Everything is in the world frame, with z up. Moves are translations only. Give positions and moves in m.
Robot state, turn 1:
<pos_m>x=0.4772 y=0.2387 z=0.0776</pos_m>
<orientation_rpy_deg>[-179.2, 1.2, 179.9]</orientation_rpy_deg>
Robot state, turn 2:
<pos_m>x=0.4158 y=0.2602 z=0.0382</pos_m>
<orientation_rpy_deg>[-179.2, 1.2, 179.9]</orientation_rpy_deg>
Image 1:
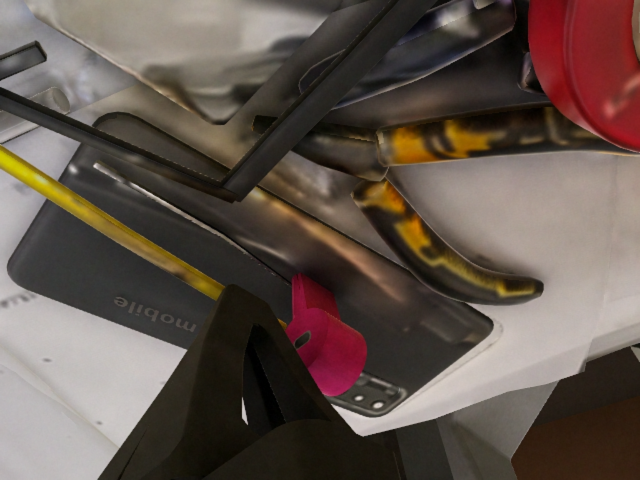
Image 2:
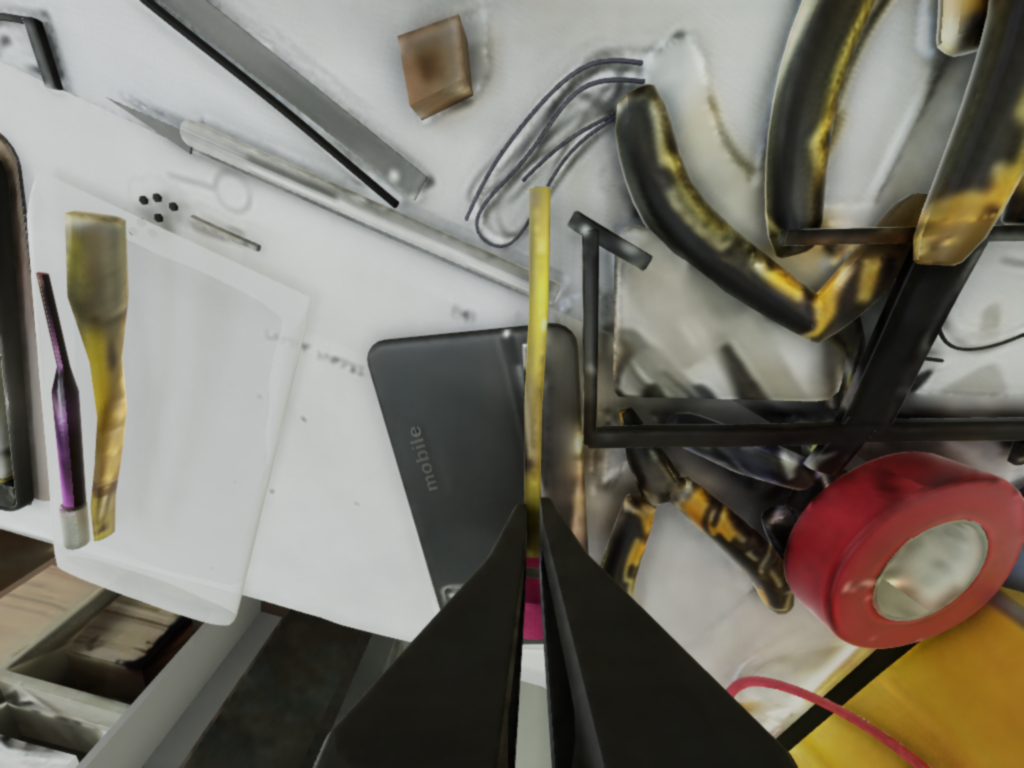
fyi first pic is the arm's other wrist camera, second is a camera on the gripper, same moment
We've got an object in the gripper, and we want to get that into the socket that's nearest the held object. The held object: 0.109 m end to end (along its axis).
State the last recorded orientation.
[-179.2, 1.2, 179.9]

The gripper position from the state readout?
x=0.4158 y=0.2602 z=0.0382
